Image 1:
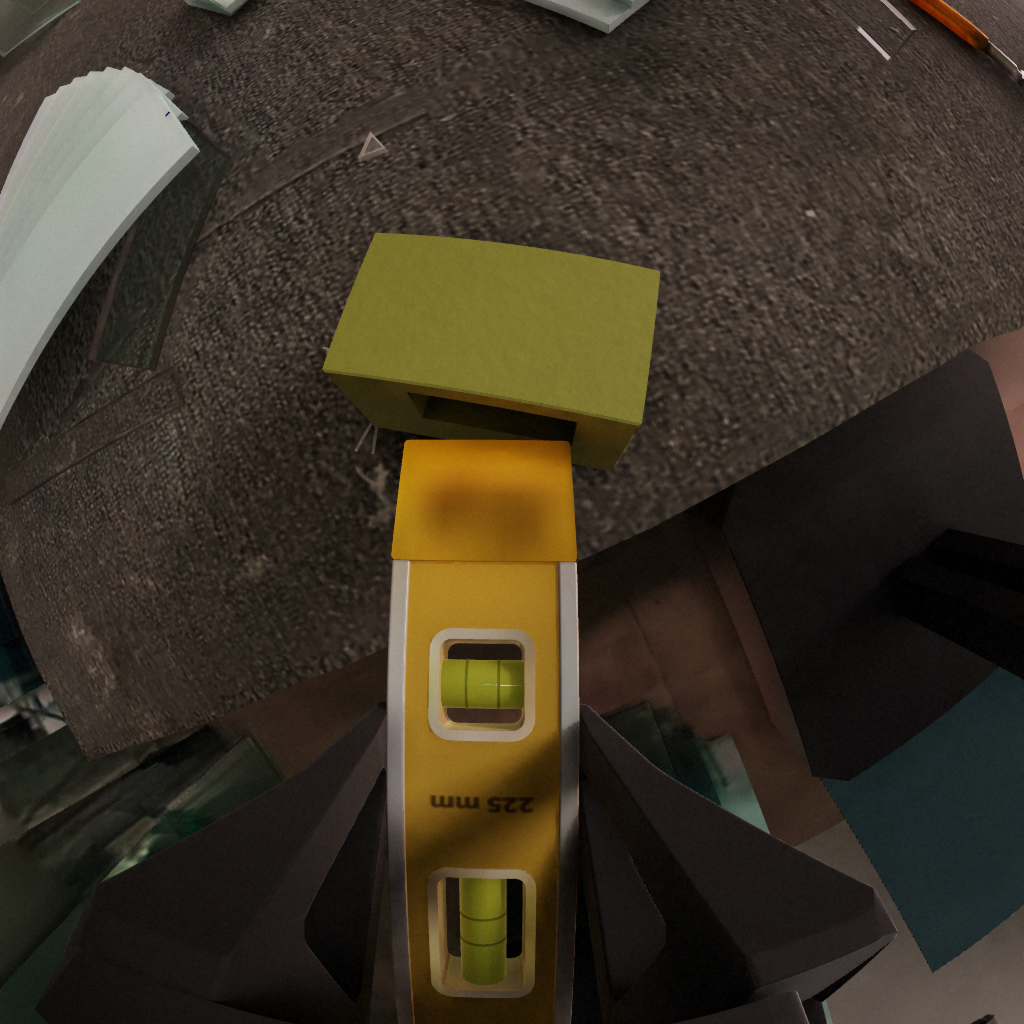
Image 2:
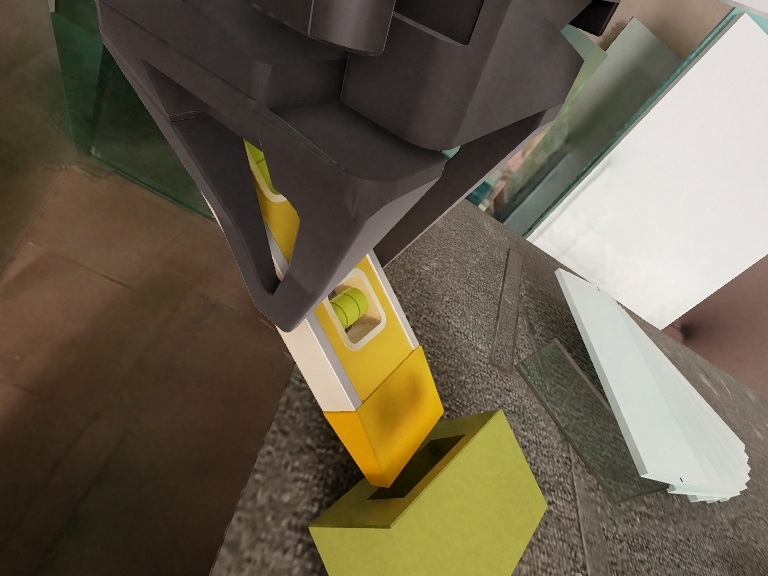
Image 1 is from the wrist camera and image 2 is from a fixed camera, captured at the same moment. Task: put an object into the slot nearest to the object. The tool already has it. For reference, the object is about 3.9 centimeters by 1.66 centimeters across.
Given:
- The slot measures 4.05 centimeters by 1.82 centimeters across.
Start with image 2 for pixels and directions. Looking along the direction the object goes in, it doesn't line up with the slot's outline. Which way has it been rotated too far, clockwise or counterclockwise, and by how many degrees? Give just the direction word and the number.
clockwise 3
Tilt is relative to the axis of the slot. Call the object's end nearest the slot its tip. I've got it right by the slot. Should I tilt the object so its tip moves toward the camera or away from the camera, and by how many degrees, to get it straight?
Tip toward the camera, 15°
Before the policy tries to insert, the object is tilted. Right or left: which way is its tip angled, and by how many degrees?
Right, 3 degrees
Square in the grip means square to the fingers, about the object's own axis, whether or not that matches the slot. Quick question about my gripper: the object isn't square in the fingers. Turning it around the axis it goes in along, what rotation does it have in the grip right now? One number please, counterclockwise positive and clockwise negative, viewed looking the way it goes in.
2°
